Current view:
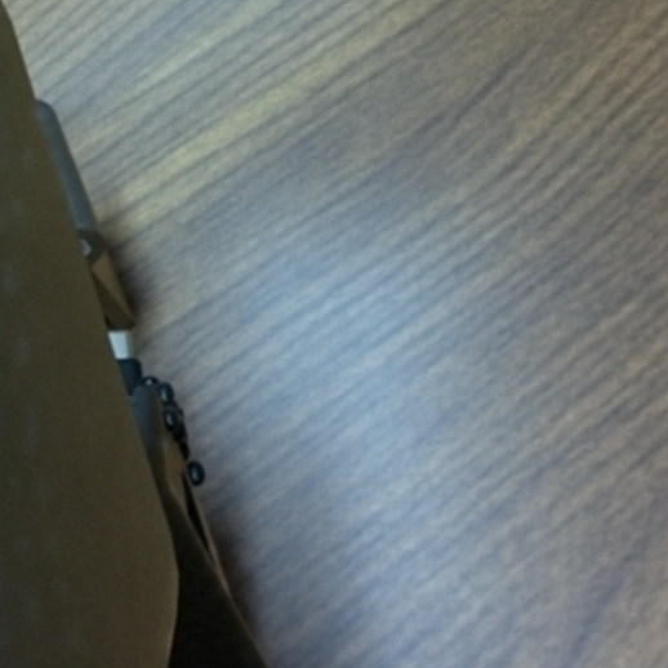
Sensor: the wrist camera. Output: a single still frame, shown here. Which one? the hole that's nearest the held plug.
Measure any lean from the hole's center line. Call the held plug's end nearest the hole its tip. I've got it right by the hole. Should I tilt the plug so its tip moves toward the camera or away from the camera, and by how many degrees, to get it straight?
Tip toward the camera, 13°
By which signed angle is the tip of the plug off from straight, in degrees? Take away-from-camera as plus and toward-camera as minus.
+13°
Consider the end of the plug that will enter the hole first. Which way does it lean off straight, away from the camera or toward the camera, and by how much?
Away from the camera, 13°
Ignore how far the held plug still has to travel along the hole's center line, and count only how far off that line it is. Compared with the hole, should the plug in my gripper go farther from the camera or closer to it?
It should go closer to the camera.
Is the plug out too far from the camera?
Yes
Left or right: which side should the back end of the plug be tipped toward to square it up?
Right
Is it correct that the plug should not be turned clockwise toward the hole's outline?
Yes
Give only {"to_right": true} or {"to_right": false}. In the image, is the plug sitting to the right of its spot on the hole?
{"to_right": true}
